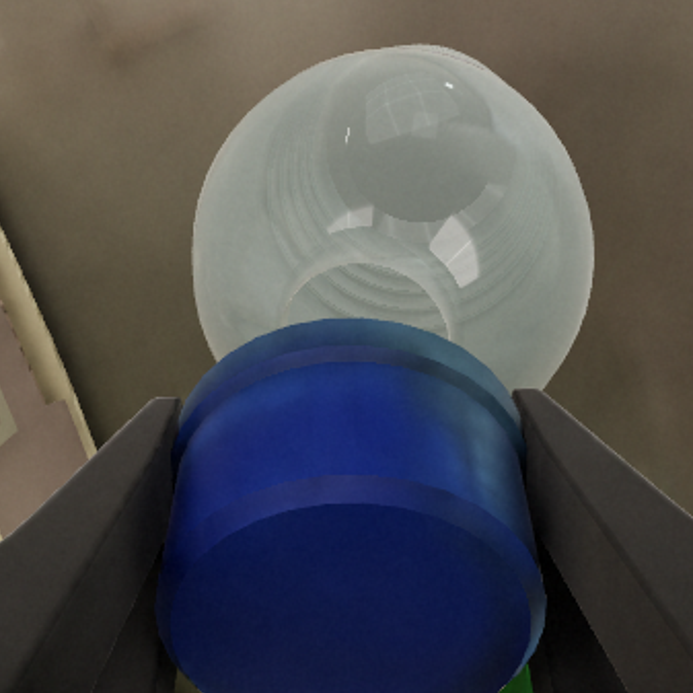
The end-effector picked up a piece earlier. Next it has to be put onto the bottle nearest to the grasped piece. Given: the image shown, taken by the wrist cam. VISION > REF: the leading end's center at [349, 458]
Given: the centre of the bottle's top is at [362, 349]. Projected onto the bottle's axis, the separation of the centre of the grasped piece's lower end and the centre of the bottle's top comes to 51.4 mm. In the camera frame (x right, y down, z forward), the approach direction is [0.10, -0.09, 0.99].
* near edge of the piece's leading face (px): [399, 322]
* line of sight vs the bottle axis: 17°
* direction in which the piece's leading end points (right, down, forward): [0.00, -0.47, 0.88]
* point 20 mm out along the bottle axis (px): [349, 393]
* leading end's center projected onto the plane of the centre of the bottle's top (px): [381, 323]
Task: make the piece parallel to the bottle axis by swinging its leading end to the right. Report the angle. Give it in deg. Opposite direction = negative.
11
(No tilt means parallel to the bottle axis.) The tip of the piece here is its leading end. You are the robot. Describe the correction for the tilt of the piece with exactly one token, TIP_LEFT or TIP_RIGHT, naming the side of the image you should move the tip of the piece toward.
TIP_RIGHT
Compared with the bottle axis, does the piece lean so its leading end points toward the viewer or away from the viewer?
toward
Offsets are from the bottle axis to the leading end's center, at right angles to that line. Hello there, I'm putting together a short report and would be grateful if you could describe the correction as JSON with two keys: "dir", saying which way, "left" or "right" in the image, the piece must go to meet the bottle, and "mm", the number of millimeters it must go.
{"dir": "left", "mm": 2}
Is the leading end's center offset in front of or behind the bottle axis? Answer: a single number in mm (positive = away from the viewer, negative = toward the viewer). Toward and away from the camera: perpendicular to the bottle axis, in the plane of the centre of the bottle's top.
-5
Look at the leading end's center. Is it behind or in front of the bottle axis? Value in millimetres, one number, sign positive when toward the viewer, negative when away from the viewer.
5
